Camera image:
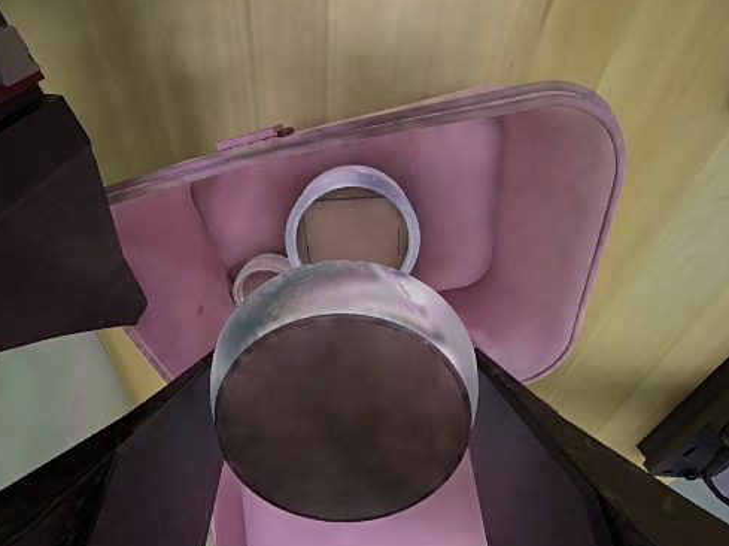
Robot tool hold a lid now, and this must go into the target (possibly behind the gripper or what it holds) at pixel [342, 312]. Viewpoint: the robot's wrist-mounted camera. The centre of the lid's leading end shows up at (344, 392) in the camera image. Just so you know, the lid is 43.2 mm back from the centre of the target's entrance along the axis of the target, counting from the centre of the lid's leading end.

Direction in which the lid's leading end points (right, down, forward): [0.01, -0.39, 0.92]
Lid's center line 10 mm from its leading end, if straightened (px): (342, 421)
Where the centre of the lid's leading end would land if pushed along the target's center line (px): (347, 309)

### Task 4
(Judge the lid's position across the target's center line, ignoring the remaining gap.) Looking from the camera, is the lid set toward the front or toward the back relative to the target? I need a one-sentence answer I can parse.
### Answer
It is set toward the front.

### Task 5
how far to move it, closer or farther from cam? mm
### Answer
farther, 1.2 mm

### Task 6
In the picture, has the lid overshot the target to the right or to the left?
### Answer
It has overshot to the right.

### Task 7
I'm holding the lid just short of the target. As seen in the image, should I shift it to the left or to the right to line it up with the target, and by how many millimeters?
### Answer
To the left, 1.9 mm

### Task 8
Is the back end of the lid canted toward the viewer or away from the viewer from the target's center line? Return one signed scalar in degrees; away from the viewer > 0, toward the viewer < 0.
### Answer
-14
